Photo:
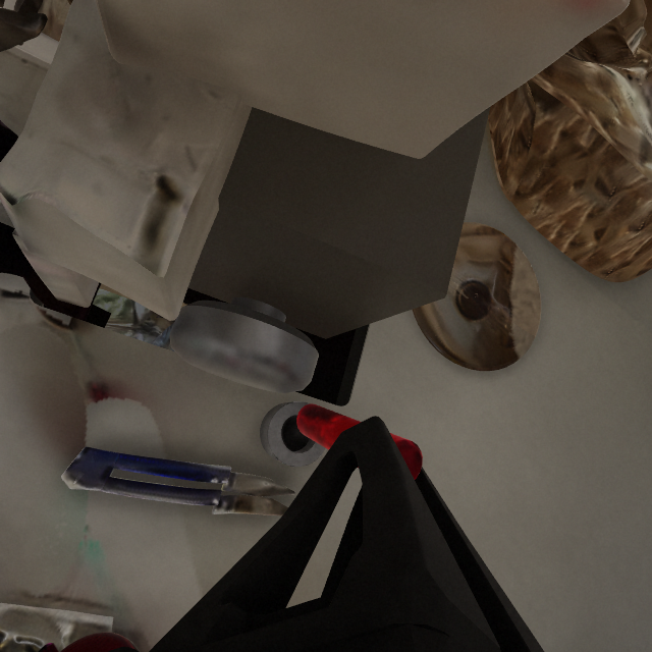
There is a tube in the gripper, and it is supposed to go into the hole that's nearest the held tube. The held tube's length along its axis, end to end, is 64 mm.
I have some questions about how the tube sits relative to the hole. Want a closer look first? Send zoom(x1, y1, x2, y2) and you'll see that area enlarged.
zoom(230, 350, 350, 470)
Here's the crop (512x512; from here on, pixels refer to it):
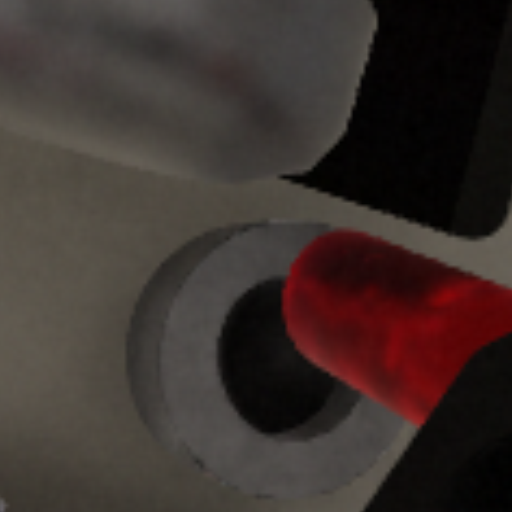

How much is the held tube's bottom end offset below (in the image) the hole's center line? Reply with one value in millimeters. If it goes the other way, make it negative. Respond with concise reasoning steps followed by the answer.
Leading end at (342, 299), hole at (293, 357)
Gap along the axis ≈ 40.5 mm
Pushed straight in, it lands at (244, 295)
Its miss has a component of 62.3 px toward the top of the picture
Scale that way ≈ 9.15 px/mm
Offset = 62.3 / 9.15 = 6.8 mm
Answer: -6.8

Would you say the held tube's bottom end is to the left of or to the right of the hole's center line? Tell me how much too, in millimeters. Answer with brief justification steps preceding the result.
Leading end at (342, 299), hole at (293, 357)
Gap along the axis ≈ 40.5 mm
Pushed straight in, it lands at (244, 295)
Its miss has a component of 49.8 px left
Scale that way ≈ 8.63 px/mm
Offset = 49.8 / 8.63 = 5.8 mm
Answer: left, 5.8 mm

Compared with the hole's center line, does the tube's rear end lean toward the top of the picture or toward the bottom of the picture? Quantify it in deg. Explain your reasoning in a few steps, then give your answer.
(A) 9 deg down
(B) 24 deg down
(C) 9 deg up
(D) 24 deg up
Leading end at (342, 299)
20 mm back along its center line: (431, 339)
If it were straight, that would be at (407, 301)
The difference has a component of 37.8 px toward the bottom of the picture
At about 12.21 px/mm, that's 37.8 / 12.21 = 3.1 mm
Its rear end leans asin(3.1 / 20) = 9° that way, so its leading end points toward the top of the picture
Answer: A

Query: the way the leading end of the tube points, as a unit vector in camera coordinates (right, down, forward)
[-0.41, 0.02, 0.91]

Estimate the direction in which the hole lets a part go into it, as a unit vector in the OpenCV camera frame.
[-0.31, 0.18, 0.94]
